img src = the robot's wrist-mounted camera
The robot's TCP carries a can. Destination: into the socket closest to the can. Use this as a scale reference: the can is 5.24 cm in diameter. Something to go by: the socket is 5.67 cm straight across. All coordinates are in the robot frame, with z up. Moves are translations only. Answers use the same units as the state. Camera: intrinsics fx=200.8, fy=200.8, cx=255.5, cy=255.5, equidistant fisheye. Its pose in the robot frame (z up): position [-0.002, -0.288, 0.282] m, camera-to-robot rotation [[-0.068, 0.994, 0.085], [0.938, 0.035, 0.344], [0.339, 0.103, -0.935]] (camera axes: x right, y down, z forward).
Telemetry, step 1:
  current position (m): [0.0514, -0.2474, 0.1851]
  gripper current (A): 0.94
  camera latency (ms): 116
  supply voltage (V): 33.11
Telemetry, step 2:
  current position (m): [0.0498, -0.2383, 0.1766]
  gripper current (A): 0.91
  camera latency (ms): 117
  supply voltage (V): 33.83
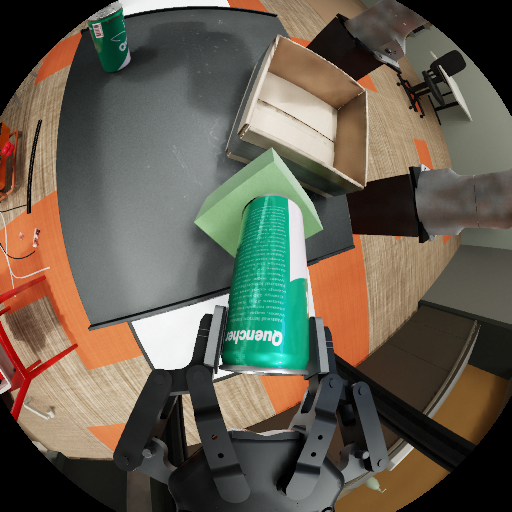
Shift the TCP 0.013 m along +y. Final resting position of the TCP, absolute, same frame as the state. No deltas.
[0.0498, -0.2253, 0.1766]
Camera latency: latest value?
117 ms
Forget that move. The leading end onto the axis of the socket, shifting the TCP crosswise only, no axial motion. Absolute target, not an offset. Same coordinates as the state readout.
[0.0614, -0.2368, 0.1675]
